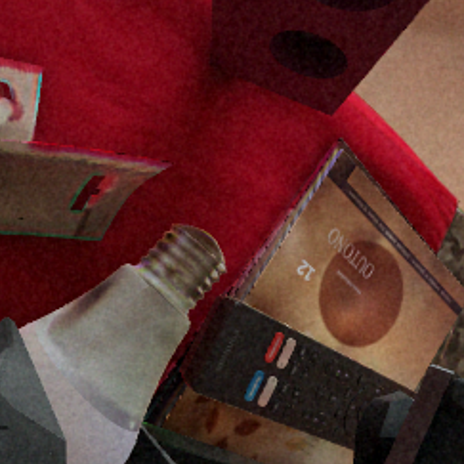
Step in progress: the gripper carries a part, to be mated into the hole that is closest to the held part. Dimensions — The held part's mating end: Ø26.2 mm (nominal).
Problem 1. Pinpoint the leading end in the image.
(209, 236)

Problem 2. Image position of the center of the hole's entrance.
(306, 55)

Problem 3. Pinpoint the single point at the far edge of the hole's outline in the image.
(297, 73)

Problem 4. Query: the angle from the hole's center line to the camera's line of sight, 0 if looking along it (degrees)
60 degrees

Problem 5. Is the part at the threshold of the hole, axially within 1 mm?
no

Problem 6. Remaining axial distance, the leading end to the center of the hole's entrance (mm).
80 mm

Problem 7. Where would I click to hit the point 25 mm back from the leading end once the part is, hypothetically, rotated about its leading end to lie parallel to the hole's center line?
(177, 295)

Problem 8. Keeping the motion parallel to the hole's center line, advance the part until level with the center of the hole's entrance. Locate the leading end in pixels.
(306, 55)

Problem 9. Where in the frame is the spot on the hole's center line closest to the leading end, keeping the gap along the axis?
(209, 236)

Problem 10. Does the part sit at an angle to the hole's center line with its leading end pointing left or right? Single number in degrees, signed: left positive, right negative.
-13

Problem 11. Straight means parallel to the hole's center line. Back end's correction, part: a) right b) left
a

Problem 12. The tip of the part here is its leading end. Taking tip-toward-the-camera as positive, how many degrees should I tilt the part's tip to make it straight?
5 degrees
